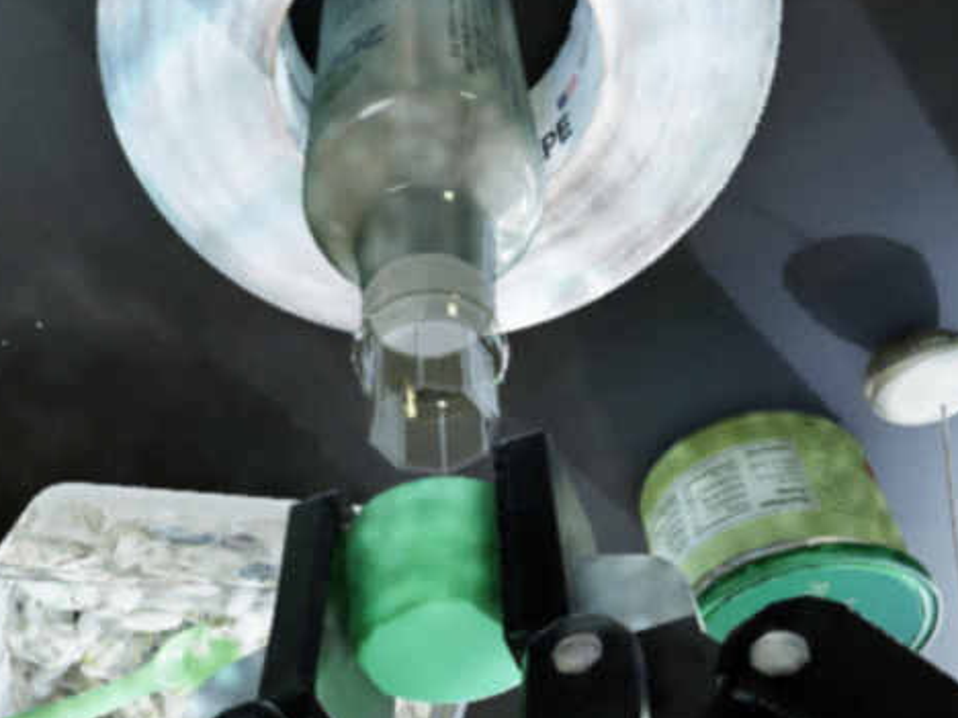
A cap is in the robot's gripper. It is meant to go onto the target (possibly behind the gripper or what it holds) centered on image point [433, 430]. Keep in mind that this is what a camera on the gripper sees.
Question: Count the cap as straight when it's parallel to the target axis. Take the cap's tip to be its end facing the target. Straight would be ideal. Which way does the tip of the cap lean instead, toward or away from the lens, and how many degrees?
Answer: Toward the lens, 2.7°
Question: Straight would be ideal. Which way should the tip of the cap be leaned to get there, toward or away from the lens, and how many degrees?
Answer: Away from the lens, 2.7°
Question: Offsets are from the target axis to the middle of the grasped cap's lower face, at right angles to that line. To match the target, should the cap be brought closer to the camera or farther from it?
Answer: Farther
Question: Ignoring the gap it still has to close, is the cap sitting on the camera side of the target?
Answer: Yes
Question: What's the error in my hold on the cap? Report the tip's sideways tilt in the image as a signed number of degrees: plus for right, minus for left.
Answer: -2.8°
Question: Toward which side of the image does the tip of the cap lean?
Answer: Left
